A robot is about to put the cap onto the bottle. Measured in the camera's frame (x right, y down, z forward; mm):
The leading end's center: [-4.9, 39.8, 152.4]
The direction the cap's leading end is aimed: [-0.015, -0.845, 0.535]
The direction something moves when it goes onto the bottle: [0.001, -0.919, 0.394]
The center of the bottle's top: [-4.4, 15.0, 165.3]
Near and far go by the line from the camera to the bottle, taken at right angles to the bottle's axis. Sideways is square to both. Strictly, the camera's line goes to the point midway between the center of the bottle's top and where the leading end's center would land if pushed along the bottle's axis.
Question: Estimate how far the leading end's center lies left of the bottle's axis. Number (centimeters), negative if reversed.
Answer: 0.1
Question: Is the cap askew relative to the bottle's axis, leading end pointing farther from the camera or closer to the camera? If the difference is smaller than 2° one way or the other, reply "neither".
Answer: Farther
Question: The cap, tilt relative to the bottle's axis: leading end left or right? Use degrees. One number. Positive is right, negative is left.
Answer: -1
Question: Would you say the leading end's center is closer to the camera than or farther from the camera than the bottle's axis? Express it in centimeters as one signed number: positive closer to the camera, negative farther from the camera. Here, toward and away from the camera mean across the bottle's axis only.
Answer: 0.2
